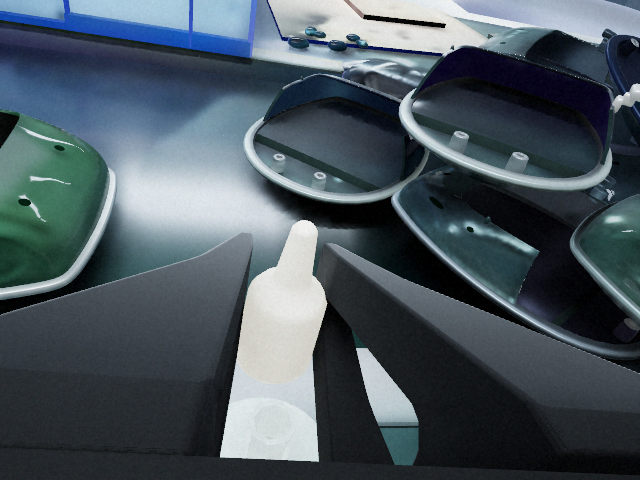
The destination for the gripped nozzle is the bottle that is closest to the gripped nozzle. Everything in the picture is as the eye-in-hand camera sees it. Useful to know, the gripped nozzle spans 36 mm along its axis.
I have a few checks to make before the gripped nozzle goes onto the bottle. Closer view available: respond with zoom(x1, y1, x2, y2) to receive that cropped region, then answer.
zoom(130, 150, 460, 480)
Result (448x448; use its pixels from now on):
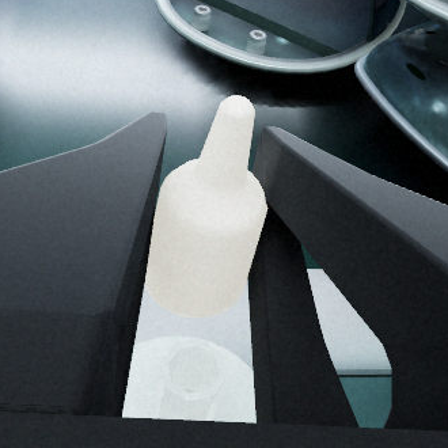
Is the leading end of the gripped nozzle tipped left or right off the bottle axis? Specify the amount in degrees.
0°
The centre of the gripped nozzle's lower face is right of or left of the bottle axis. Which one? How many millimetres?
Left, 3.4 mm
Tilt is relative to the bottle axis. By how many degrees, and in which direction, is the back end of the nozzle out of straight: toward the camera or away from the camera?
2°, away from the camera
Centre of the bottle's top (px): (193, 368)
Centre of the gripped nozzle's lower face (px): (195, 274)
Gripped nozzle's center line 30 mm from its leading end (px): (224, 135)
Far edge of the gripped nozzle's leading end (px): (204, 236)
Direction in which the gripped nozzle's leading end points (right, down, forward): [-0.19, 0.78, 0.59]
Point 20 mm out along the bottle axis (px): (207, 309)
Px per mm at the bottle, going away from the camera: 4.8
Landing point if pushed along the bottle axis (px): (176, 365)
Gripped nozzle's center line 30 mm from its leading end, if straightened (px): (222, 139)
